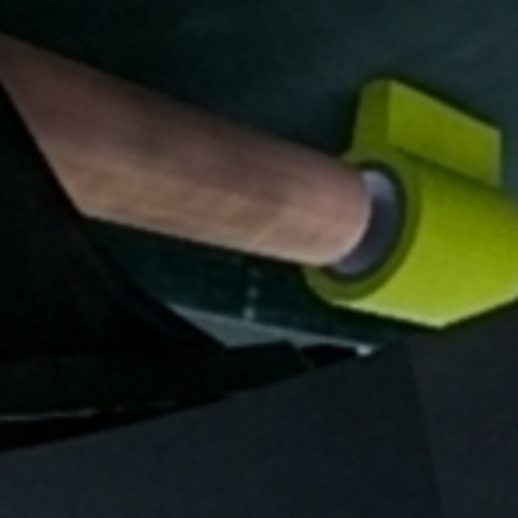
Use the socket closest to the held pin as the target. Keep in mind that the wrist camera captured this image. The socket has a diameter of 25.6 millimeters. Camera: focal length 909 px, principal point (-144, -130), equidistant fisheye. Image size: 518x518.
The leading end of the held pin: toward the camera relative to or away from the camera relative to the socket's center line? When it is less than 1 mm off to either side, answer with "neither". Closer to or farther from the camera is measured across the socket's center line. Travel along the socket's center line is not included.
toward

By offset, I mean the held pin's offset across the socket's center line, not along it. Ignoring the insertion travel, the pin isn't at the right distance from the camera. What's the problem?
It's too close to the camera.

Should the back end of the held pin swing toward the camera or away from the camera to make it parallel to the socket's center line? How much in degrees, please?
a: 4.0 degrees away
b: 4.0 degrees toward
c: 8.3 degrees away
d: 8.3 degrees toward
c

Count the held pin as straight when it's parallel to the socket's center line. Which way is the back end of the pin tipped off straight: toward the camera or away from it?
The back end is tipped toward the camera.

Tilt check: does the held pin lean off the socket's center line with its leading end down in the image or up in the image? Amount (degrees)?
up, 1.7 degrees

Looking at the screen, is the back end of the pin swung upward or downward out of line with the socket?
downward
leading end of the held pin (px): (331, 213)
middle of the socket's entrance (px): (357, 221)
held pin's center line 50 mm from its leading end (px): (183, 171)
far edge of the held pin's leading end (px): (294, 201)
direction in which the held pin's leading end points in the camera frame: [0.87, 0.38, 0.31]
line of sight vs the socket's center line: 43.1 degrees
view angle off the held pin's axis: 36.6 degrees
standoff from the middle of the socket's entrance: 18.7 mm
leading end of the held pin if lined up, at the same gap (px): (307, 205)
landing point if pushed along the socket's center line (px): (380, 229)
